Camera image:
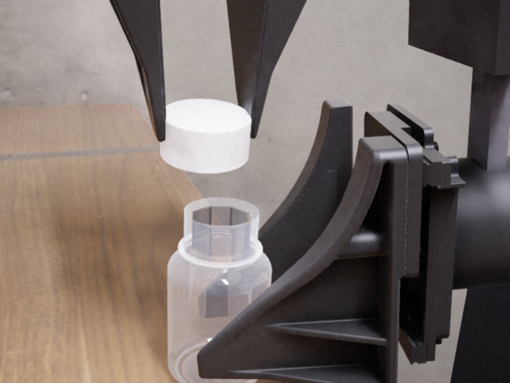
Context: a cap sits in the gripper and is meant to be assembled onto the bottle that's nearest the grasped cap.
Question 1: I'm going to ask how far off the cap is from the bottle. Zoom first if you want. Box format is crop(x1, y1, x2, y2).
crop(120, 80, 300, 260)
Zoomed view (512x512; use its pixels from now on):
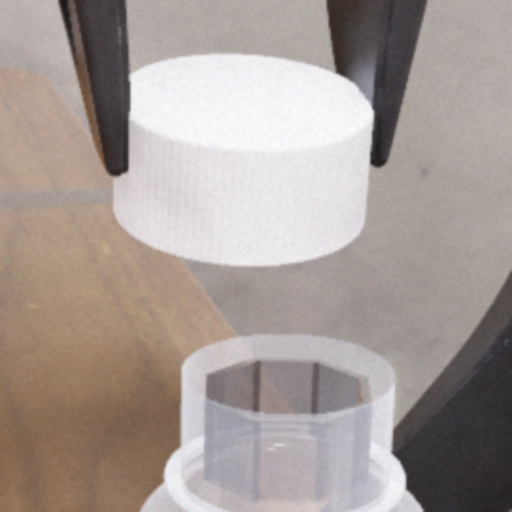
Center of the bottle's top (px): [287, 388]
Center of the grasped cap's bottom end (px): [239, 210]
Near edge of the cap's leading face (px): [236, 266]
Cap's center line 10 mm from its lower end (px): [243, 148]
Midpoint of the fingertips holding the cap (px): [234, 158]
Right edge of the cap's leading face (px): [364, 217]
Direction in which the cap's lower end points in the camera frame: [-0.09, 0.88, 0.47]
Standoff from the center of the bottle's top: 25 mm
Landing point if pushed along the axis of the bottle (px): [237, 368]

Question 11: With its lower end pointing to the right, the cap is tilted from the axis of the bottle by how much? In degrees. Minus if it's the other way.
-2.2

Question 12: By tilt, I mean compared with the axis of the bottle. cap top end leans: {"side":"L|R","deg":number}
{"side":"R","deg":2.2}

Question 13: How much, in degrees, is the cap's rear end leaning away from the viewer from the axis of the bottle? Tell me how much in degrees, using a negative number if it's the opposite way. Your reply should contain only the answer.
-8.1

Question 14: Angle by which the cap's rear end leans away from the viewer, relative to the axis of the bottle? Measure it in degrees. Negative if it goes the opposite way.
-8.1

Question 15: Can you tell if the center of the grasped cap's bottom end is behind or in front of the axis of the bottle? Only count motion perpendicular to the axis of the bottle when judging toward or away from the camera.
Behind
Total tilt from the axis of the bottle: 8.4°
